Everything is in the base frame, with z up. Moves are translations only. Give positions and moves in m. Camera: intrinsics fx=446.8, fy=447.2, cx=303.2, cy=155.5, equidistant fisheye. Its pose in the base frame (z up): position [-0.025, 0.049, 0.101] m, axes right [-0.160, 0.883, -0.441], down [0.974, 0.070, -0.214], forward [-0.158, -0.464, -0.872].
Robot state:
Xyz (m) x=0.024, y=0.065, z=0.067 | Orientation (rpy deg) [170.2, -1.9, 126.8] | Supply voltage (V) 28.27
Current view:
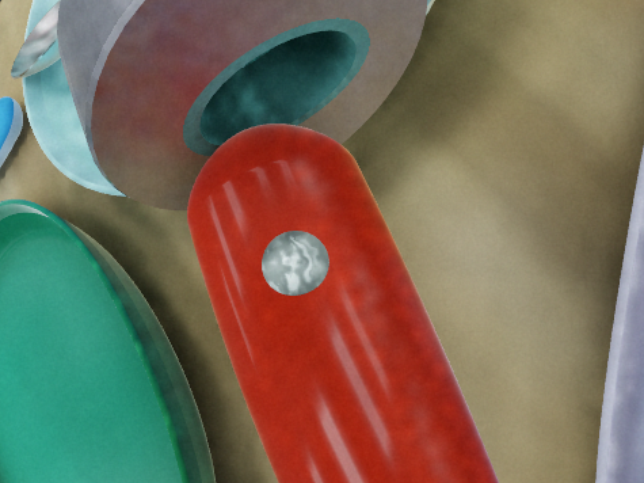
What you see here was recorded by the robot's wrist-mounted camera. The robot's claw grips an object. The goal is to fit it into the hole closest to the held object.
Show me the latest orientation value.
[170.2, -1.9, 126.8]
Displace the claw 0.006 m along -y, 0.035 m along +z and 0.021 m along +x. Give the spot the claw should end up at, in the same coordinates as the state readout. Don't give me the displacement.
x=0.045, y=0.059, z=0.102
